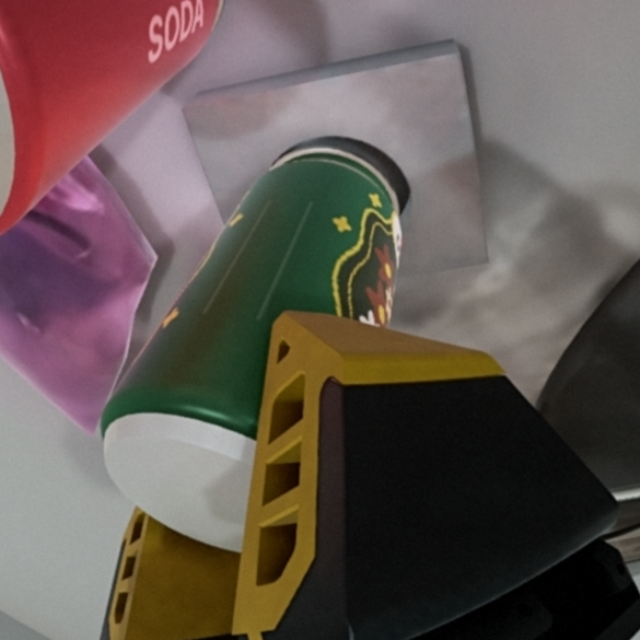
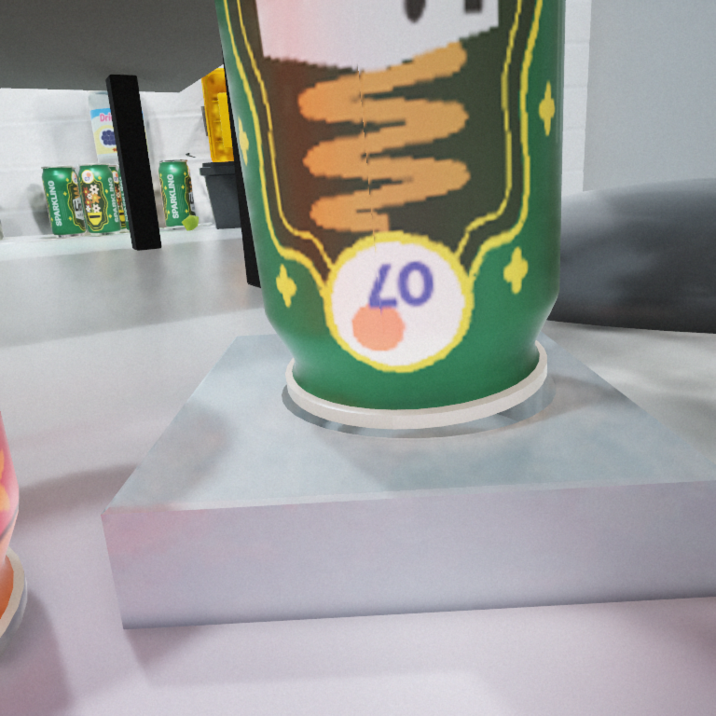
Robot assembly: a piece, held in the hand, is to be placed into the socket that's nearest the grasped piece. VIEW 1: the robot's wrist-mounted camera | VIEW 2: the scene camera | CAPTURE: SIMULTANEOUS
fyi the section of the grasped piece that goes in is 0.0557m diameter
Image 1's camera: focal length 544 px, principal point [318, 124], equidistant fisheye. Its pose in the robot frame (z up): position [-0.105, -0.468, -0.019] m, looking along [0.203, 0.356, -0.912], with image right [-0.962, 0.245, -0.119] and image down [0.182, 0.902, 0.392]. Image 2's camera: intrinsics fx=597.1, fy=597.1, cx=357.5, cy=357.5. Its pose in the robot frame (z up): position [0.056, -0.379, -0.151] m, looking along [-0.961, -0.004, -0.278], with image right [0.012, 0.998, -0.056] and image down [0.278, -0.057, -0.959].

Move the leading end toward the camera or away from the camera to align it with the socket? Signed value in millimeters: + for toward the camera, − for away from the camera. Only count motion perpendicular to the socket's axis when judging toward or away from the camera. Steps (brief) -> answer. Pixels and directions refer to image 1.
Image 1: leading end at [328, 210], socket at [336, 204]
Image 2: leading end at [413, 369], socket at [415, 383]
Let g be the gap along the axis, d the offset away from image 1's camera, and s the offset to the right in image 1
s ≈ -2.5 mm
In image 1 it looks 2.4 mm out along the axis: 0.53 g + 0.85 d + 0.01 s = 2.4
In image 2 it looks 2.8 mm out along the axis: 0.95 g - 0.09 d + 0.31 s = 2.8
Solving: g = 3.8 mm, d = 0.5 mm
=> 0.5

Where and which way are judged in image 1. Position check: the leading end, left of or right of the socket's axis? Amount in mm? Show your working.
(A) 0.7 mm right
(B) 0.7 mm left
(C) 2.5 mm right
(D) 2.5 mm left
Leading end at [328, 210], socket at [336, 204]
Gap along the axis ≈ 3.9 mm
Pushed straight in, it lands at [329, 204]
Its miss has a component of 6.7 px left
Scale that way ≈ 2.67 px/mm
Offset = 6.7 / 2.67 = 2.5 mm
=> D

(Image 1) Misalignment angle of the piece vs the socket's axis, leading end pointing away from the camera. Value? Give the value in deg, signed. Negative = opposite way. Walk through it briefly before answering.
If it were straight, the piece would be seen about 33° from end-on
It's seen about 33° from end-on
Its back end leans 33 - 33 = 0°
=> 0
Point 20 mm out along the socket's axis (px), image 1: [330, 235]
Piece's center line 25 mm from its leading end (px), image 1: [313, 248]
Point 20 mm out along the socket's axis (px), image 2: [412, 290]
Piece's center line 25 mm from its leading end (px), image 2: [405, 250]
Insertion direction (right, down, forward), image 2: [0.06, 0.96, 0.28]
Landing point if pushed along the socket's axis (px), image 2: [414, 387]

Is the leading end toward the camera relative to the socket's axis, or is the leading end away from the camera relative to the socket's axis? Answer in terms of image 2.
Toward

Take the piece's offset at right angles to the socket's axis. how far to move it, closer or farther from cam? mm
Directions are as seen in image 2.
farther, 2.6 mm

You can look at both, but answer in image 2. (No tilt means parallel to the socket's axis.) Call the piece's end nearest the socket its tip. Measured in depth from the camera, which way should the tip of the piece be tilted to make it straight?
Toward the camera
